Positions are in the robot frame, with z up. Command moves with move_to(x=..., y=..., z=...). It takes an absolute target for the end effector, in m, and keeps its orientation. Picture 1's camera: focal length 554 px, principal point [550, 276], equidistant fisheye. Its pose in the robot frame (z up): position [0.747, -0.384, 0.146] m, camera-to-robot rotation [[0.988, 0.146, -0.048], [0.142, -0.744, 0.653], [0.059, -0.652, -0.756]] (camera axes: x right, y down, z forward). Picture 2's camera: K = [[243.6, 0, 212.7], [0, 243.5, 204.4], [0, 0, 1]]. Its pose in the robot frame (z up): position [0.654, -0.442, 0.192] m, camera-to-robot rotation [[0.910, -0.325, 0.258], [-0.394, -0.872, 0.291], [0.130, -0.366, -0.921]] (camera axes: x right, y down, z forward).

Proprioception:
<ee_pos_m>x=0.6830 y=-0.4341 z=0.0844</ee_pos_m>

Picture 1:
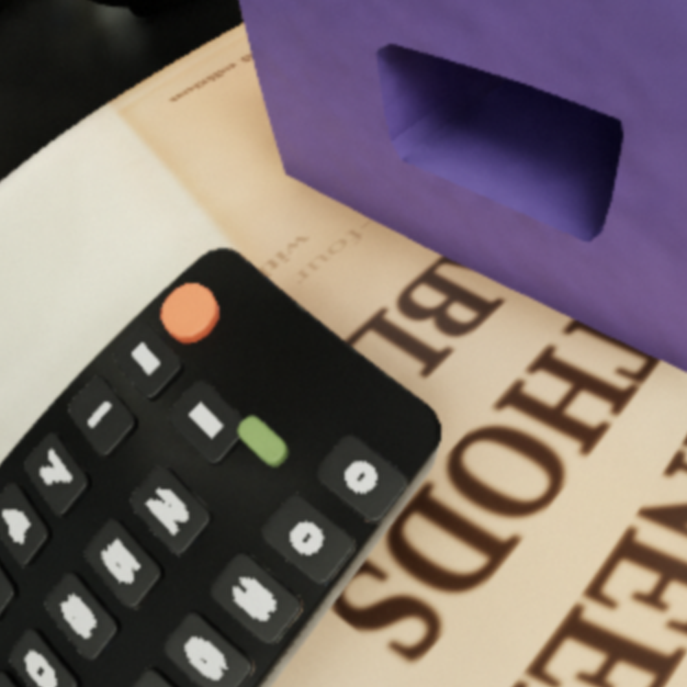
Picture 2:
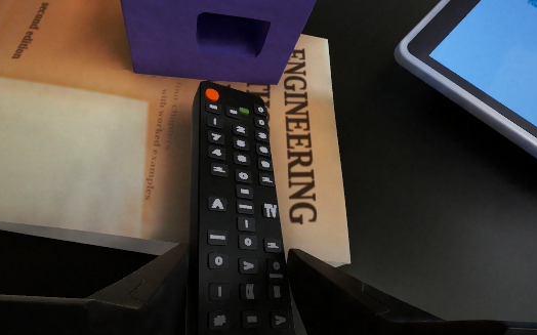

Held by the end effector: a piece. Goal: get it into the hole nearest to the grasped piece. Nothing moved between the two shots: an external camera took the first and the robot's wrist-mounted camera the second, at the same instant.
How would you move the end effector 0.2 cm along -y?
move_to(x=0.6830, y=-0.4361, z=0.0844)

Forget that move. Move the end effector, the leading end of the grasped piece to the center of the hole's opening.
move_to(x=0.6970, y=-0.4035, z=0.0978)
